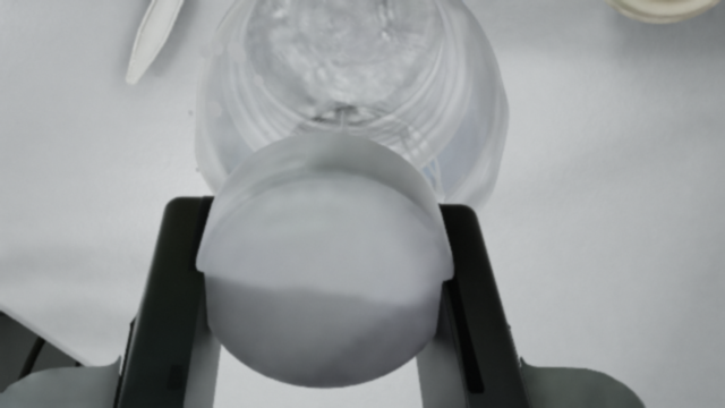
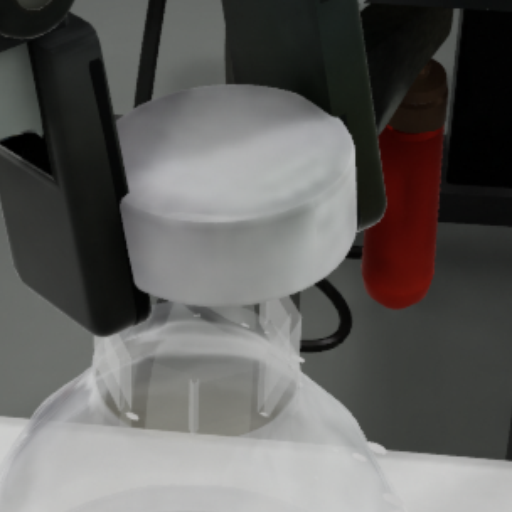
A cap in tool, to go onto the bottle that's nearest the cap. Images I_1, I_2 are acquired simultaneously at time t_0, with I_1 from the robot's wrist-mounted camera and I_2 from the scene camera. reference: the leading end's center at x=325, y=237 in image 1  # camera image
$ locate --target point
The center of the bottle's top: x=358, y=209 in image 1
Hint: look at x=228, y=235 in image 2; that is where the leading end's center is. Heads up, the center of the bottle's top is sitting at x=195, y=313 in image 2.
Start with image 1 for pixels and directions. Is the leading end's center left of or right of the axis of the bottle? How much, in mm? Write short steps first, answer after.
Leading end at x=325, y=237, bottle at x=358, y=209
Gap along the axis ≈ 9.9 mm
Pushed straight on, it lands at x=326, y=210
Its miss has a component of 32.1 px left
Scale that way ≈ 7.28 px/mm
Offset = 32.1 / 7.28 = 4.4 mm
=> 4.4 mm left

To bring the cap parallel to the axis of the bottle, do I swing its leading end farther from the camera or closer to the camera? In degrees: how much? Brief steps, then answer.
If it were straight, the cap would be seen about 22° from end-on
It's seen about 29° from end-on
Its tail end leans 29 - 22 = 7° farther from the camera, so its leading end points closer to the camera
=> 7° farther

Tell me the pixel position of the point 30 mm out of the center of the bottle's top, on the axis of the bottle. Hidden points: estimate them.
x=366, y=311

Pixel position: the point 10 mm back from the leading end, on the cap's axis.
x=325, y=280

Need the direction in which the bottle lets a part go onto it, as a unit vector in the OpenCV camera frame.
[-0.03, -0.34, 0.94]

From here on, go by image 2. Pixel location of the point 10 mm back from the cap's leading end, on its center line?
x=224, y=162

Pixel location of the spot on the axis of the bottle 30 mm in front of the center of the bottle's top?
x=199, y=108

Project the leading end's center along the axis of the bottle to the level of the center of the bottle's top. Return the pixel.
x=226, y=299

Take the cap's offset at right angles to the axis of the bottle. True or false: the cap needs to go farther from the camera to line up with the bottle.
False

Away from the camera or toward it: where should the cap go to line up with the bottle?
Toward it
